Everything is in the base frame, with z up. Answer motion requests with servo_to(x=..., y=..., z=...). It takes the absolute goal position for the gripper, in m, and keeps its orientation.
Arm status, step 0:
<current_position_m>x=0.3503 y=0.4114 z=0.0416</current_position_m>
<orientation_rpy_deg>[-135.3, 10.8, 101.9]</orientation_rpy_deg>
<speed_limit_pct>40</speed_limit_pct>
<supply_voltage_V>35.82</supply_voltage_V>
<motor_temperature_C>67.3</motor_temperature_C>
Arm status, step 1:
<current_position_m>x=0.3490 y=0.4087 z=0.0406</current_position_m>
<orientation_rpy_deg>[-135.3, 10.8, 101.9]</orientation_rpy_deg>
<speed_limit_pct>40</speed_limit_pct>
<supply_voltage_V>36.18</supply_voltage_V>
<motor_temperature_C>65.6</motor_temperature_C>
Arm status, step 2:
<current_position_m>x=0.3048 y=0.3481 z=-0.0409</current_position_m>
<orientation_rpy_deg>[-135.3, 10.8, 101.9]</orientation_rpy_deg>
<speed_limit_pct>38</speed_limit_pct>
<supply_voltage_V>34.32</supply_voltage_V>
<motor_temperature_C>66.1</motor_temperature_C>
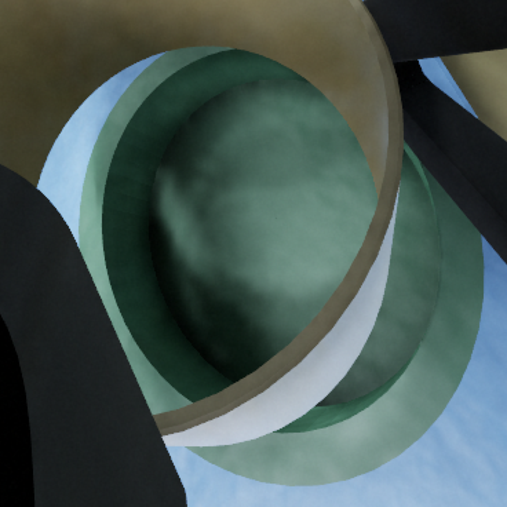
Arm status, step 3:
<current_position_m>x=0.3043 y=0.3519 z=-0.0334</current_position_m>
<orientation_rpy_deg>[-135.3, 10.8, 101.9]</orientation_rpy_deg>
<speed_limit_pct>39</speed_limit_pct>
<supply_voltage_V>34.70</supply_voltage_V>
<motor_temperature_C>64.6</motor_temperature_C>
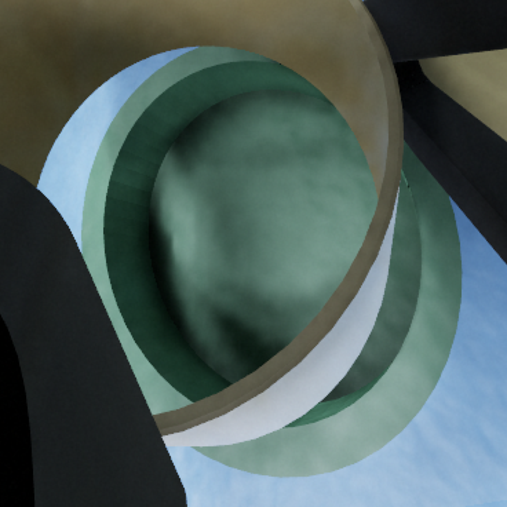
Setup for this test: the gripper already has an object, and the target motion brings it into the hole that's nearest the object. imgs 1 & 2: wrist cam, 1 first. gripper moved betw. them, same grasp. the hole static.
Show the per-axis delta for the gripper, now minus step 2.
x=-0.0005 y=0.0038 z=0.0075
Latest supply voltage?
34.70 V
